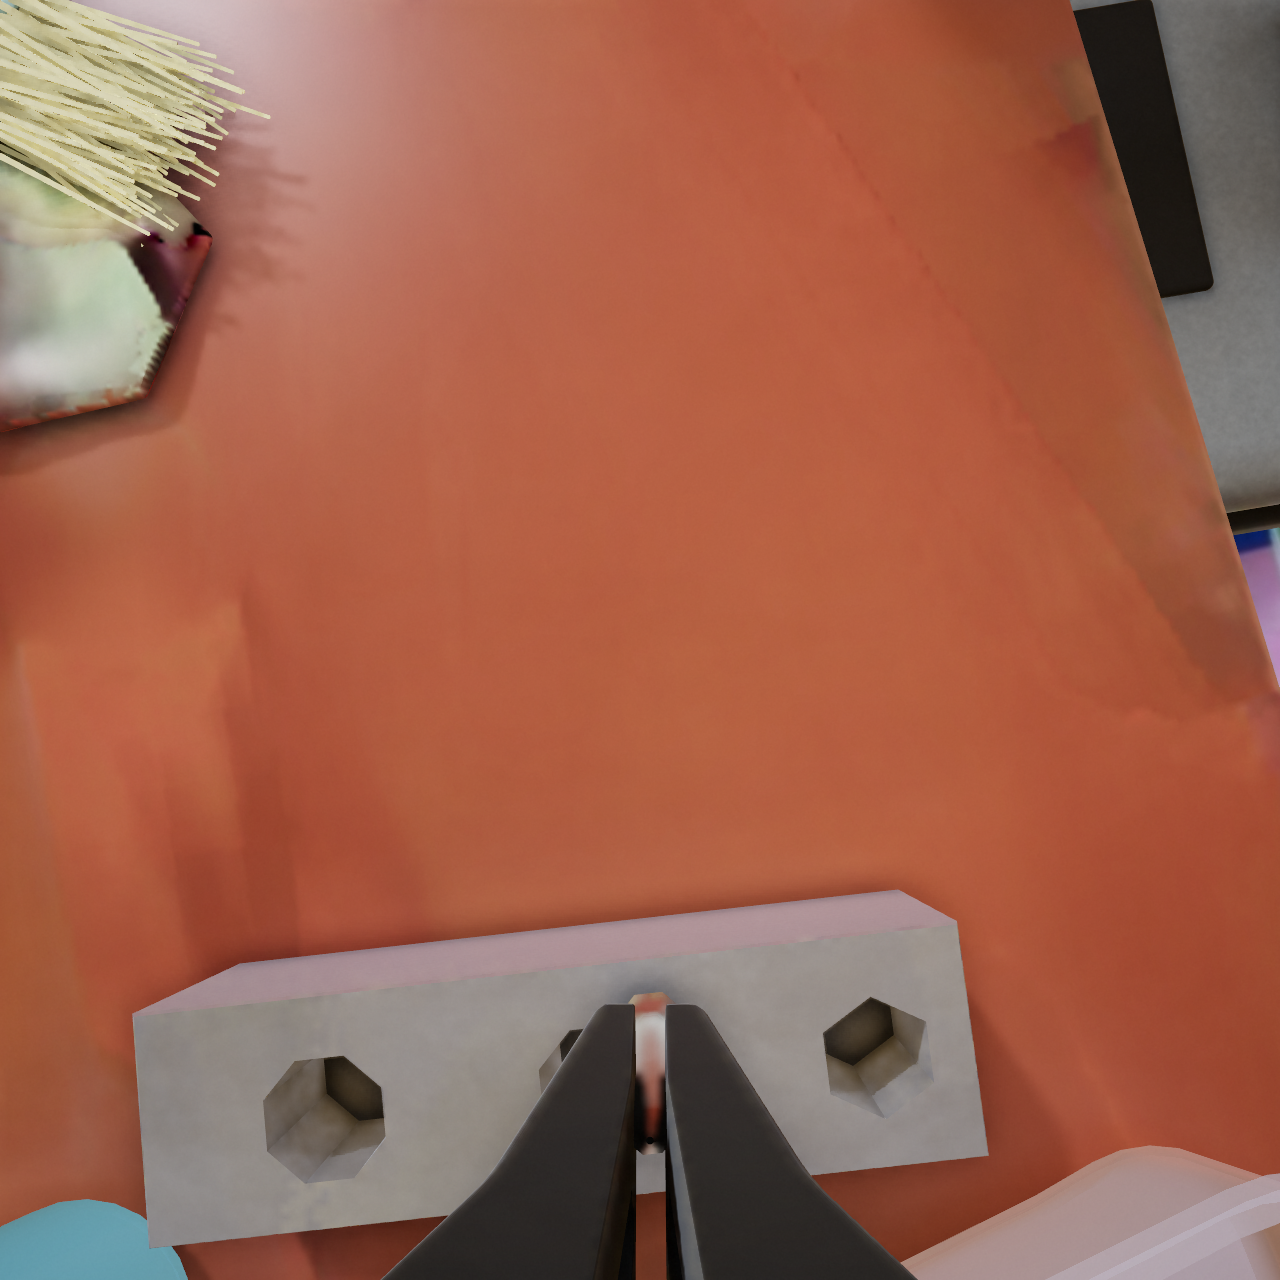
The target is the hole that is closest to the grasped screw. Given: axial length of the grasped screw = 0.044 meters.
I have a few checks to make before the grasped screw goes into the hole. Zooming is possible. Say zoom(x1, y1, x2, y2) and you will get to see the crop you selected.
zoom(470, 830, 910, 1270)
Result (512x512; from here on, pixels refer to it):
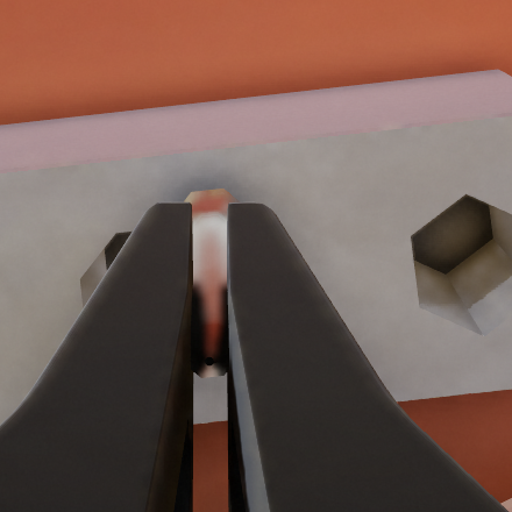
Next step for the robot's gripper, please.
Move the grasped screw 5.7 mm to the left and 7.2 mm toward the bottom of the picture. Then push it straight in.
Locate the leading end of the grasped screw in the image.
(211, 228)
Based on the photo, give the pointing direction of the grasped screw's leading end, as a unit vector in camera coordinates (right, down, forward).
[0.01, 0.10, 0.99]
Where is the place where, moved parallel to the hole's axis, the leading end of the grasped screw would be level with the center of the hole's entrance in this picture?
(212, 224)
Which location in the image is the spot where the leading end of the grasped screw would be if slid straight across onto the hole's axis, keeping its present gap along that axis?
(151, 306)
